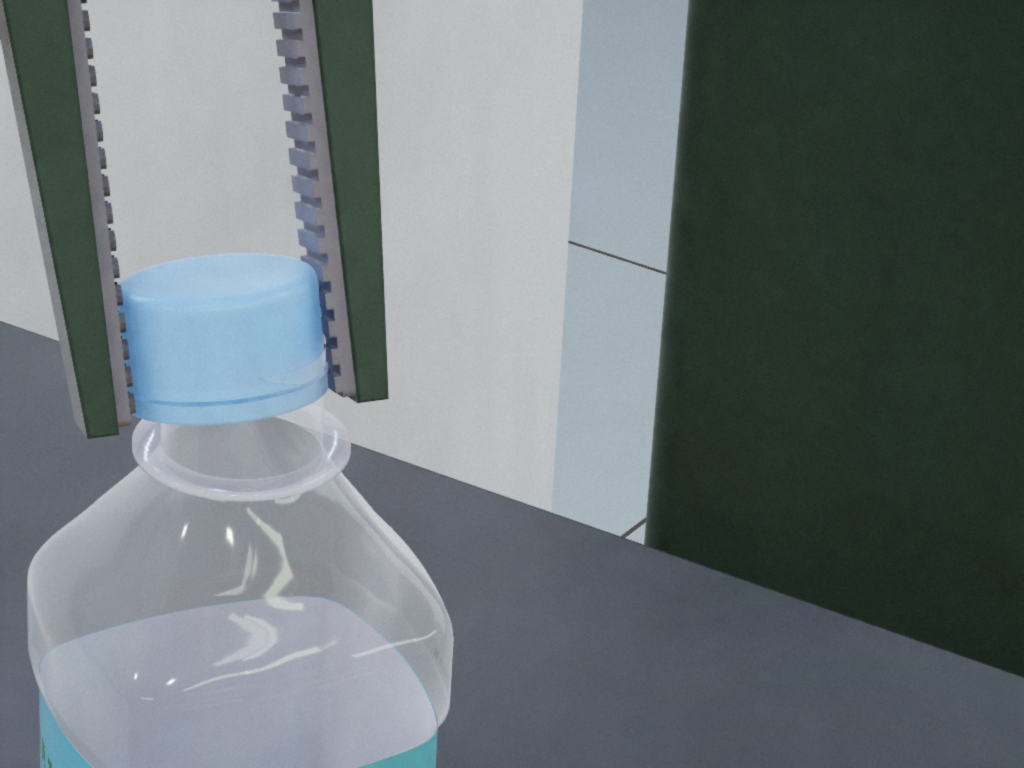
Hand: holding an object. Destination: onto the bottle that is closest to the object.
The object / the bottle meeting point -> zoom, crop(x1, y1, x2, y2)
crop(0, 210, 480, 690)
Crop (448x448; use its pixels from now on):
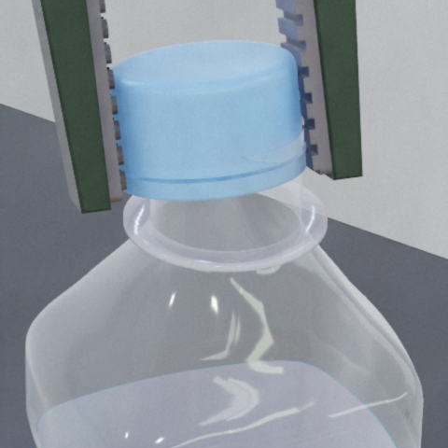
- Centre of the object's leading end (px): (211, 173)
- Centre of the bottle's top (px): (225, 214)
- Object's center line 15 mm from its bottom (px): (203, 85)
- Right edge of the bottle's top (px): (328, 215)
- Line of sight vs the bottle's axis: 61°
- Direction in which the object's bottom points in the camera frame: [0.07, 0.96, 0.28]
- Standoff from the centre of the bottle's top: 7 mm
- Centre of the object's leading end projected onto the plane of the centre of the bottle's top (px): (211, 212)
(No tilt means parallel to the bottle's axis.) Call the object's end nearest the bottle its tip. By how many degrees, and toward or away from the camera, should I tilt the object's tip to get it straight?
12 degrees, away from the camera.
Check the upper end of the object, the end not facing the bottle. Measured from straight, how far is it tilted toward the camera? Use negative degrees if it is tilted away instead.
-12°
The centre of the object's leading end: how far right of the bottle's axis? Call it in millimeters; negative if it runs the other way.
-2
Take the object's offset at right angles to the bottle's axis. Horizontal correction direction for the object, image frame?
right
